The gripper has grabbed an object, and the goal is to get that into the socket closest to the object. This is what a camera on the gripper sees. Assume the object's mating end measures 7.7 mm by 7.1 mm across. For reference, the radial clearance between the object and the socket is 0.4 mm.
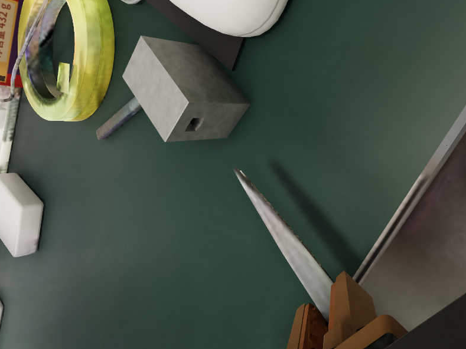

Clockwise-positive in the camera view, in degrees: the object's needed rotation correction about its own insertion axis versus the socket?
-28°
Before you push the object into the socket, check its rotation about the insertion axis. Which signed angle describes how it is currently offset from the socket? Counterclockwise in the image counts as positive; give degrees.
-28°
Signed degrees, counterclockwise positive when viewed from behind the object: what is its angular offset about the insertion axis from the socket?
-28
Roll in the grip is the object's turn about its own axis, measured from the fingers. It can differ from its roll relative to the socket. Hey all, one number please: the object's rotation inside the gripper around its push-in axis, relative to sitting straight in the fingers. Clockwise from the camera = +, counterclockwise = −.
15°
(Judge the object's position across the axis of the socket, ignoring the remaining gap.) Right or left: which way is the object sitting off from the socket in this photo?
right
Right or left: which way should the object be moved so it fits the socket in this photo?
left
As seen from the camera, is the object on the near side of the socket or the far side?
near
